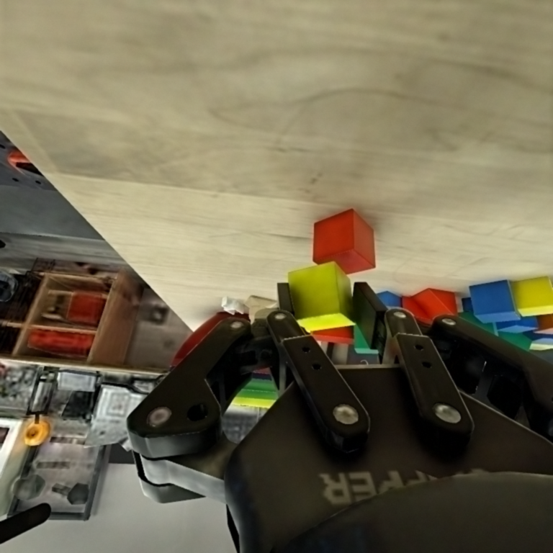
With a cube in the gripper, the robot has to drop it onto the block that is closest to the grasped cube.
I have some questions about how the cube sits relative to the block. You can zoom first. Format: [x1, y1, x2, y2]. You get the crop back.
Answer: [170, 170, 400, 400]
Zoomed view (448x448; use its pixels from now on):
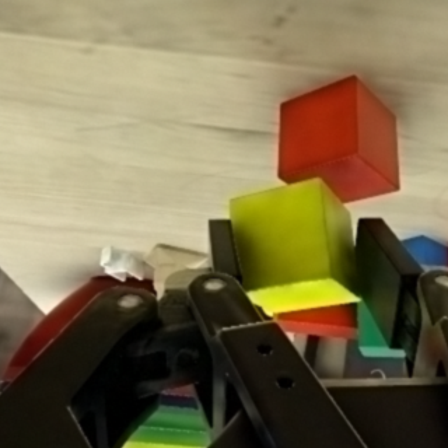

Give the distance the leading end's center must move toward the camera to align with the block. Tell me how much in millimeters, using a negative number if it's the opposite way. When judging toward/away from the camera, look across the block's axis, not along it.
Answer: -11

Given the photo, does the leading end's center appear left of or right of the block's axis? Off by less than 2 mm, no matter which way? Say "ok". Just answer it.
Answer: left

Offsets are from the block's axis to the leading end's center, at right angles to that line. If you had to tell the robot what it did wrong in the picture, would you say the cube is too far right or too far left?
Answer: I'd say it's too far left.

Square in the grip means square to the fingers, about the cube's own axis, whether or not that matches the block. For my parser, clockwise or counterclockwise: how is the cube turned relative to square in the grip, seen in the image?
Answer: counterclockwise

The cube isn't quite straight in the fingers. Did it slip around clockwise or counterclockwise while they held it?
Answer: It slipped around counterclockwise, 31 degrees.

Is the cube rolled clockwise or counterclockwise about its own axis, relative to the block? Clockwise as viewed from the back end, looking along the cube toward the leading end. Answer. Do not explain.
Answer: clockwise

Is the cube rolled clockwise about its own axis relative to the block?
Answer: yes

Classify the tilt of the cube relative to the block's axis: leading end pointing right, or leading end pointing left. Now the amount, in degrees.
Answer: left, 6 degrees

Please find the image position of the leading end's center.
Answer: [291, 205]

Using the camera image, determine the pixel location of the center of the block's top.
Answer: [338, 185]

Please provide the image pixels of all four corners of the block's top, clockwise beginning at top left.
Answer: [275, 178], [357, 154], [401, 191], [323, 209]

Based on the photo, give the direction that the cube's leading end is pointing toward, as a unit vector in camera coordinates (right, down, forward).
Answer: [-0.02, -0.92, 0.40]

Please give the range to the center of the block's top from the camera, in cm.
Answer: 18.9 cm

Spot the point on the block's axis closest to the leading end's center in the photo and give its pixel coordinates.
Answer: [339, 219]

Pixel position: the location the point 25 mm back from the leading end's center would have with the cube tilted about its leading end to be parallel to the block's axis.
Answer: [289, 283]

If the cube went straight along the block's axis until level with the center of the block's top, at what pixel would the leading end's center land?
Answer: [292, 170]
